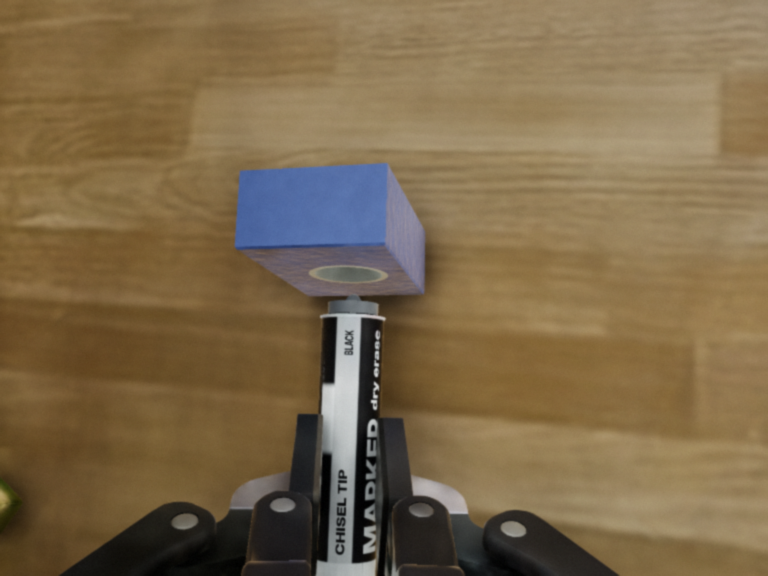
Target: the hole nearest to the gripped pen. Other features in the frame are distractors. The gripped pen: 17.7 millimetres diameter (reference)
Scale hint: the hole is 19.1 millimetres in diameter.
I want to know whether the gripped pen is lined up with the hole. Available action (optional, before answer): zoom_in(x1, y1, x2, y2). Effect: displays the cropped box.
zoom_in(110, 130, 520, 540)
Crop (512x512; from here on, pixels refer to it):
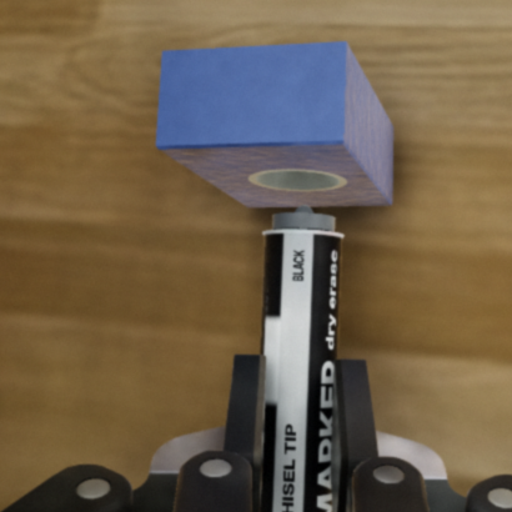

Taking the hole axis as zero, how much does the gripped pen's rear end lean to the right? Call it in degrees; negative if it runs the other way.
0

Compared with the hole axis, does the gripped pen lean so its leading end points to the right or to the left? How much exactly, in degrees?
0°

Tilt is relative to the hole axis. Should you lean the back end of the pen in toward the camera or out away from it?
toward

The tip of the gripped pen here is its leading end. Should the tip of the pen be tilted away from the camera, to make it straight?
Yes

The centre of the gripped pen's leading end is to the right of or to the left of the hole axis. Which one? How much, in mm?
right, 1.6 mm

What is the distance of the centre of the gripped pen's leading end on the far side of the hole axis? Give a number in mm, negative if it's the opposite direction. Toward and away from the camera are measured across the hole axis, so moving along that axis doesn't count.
-6.3

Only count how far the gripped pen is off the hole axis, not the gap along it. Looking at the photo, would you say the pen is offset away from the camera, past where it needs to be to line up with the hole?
No

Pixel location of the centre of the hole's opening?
(297, 180)

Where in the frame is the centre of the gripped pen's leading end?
(304, 205)

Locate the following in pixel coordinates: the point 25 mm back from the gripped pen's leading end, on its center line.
(299, 319)

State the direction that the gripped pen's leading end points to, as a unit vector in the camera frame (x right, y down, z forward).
[0.03, -0.99, 0.14]

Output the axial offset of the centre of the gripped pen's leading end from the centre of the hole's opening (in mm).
6.8 mm

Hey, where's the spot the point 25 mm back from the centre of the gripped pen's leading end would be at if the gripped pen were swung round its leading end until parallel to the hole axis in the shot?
(300, 319)

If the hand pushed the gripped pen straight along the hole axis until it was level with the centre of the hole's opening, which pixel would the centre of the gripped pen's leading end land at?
(305, 174)
